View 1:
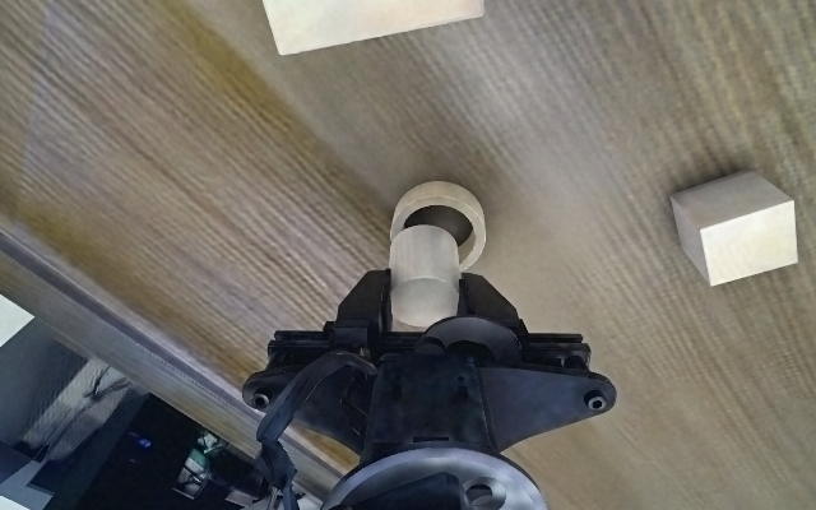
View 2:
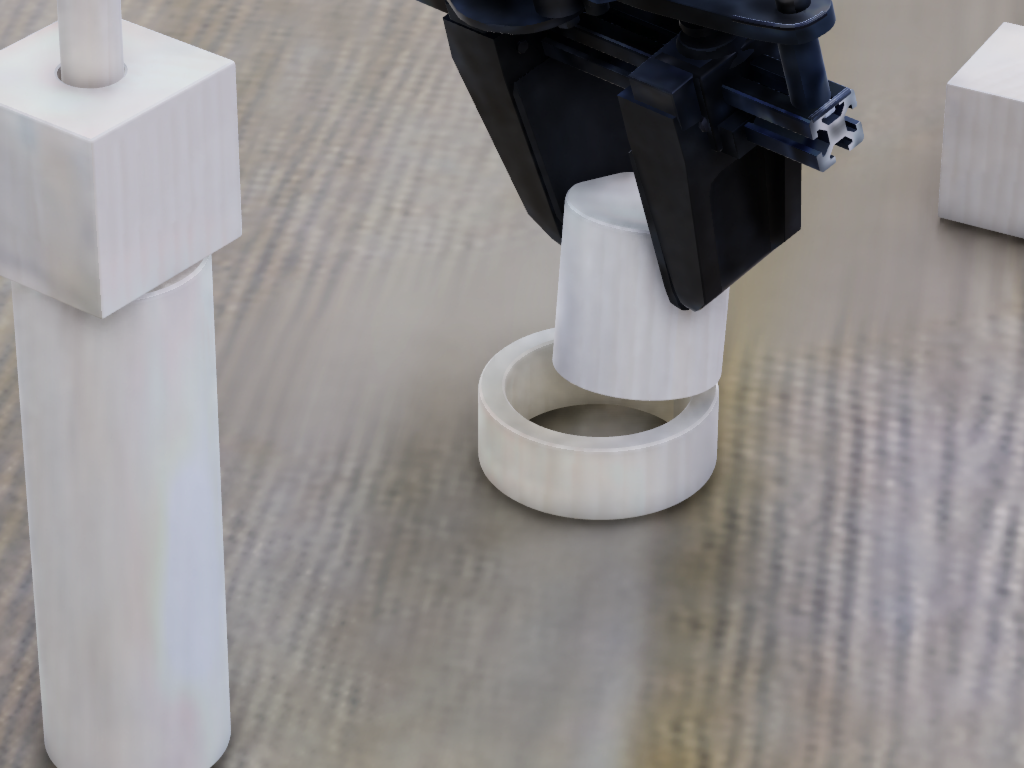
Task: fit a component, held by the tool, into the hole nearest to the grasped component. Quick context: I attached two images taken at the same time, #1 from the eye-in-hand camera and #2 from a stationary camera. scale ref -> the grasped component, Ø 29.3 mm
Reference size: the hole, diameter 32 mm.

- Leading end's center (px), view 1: (423, 250)
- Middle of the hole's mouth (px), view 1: (437, 238)
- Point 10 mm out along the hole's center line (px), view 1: (436, 251)
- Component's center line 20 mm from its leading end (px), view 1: (424, 283)
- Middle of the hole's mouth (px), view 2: (598, 384)
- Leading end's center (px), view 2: (636, 367)
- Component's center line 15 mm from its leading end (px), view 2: (643, 287)
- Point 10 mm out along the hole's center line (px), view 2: (599, 334)
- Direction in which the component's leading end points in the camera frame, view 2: [-0.07, 0.92, 0.39]
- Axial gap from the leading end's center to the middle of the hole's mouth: 4.5 mm
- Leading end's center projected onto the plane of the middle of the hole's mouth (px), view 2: (636, 389)
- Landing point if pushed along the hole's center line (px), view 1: (424, 245)
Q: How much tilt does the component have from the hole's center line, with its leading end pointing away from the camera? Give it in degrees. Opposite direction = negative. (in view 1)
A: -9
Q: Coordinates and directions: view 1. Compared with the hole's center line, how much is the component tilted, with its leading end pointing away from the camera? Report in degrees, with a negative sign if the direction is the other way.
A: -9
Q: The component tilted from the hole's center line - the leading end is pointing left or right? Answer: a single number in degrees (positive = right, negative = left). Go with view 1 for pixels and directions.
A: -5
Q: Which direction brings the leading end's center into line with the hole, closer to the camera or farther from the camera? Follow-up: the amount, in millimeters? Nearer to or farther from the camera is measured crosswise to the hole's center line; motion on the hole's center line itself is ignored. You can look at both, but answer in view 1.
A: 3.9 mm closer
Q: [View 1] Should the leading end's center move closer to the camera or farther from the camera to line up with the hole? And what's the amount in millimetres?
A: 3.9 mm closer
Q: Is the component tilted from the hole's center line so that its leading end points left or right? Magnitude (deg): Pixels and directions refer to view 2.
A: 4° left
